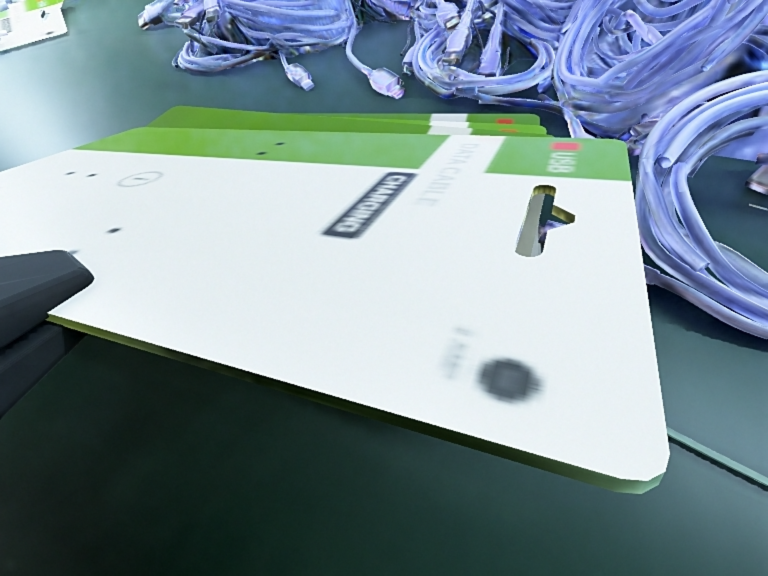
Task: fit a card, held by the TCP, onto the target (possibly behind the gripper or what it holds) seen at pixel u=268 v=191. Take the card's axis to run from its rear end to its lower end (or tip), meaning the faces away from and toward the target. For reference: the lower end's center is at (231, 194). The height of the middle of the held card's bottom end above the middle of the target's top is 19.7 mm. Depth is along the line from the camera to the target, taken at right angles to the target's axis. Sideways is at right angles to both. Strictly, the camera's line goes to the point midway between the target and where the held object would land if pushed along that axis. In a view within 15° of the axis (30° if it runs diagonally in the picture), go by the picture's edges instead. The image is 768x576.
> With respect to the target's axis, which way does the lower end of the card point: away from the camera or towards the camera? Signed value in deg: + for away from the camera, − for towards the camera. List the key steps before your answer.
If it were straight, the card would be seen about 59° from end-on
It's seen about 71° from end-on
Its rear end leans 71 - 59 = 12° away from the camera, so its lower end points towards the camera
Final answer: -12
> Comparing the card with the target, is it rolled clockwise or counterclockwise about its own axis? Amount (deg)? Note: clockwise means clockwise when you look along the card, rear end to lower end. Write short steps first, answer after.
Across its lower end, its midline runs from (30, 316) to (325, 137)
Matched to the target, that would run from (27, 315) to (327, 137)
So it's rolled about 1° counterclockwise
Final answer: Counterclockwise, 1°
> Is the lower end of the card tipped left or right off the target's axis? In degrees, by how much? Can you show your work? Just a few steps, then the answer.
Lower end at (231, 194)
10 mm back along its center line: (218, 155)
If it were straight, that would be at (214, 160)
The difference has a component of 5.7 px right
At about 4.28 px/mm, that's 5.7 / 4.28 = 1.3 mm
Its rear end leans asin(1.3 / 10) = 7° that way, so its lower end points left
Final answer: Left, 7°
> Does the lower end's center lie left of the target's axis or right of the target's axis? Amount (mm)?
Left, 10.0 mm
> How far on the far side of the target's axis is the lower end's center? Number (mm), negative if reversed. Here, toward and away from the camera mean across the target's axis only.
-27.1
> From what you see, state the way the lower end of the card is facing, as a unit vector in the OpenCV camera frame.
[0.08, 0.81, 0.58]
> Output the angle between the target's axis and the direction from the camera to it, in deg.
58°
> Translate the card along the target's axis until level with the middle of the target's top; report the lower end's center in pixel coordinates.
(258, 249)
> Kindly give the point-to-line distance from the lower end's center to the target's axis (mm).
28.9 mm
